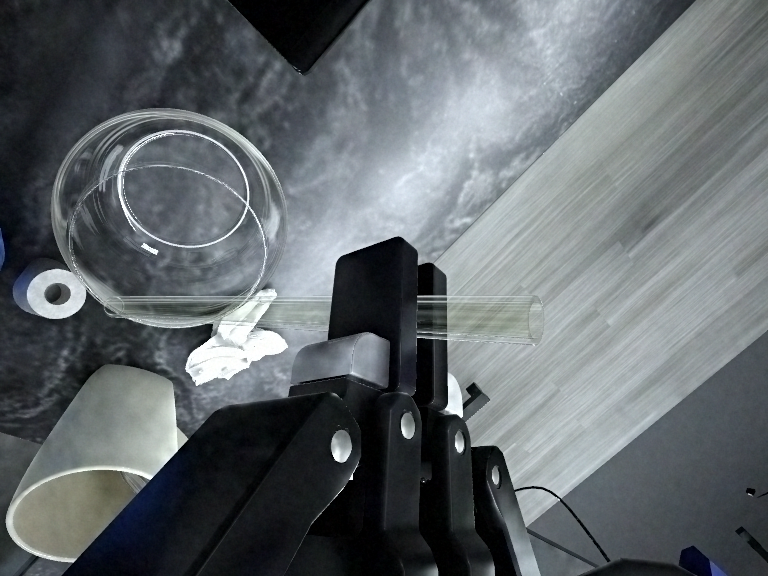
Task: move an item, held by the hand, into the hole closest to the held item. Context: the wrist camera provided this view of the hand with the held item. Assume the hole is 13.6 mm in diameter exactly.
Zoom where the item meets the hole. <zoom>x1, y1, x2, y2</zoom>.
<zoom>0, 210, 150, 360</zoom>
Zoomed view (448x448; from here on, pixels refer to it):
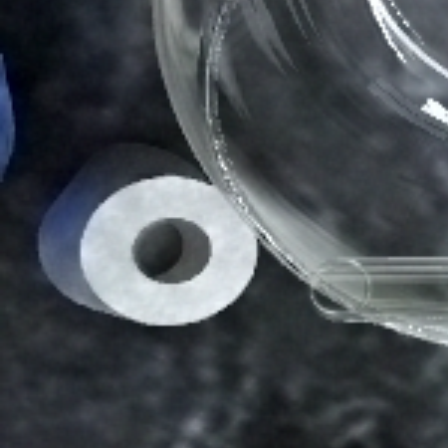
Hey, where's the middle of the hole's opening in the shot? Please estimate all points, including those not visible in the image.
(172, 250)
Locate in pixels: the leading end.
(339, 289)
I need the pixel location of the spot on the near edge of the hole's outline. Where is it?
(133, 243)
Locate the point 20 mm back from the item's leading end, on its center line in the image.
(392, 291)
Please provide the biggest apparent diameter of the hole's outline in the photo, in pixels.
80 px
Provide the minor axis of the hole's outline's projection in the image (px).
66 px
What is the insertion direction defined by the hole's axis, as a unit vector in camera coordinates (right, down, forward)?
[-0.78, -0.05, 0.63]
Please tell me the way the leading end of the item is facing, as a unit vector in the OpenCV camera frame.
[-0.78, 0.01, 0.62]
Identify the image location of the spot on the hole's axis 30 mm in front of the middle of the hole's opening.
(223, 259)
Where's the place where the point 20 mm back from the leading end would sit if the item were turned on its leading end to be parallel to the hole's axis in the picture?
(391, 299)
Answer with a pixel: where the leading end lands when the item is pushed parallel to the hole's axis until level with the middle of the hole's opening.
(174, 258)
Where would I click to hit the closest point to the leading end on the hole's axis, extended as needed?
(337, 280)
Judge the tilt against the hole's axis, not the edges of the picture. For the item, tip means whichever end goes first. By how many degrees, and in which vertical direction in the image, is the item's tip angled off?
4° down
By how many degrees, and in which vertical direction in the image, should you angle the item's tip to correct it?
4° up
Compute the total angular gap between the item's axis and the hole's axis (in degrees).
4°
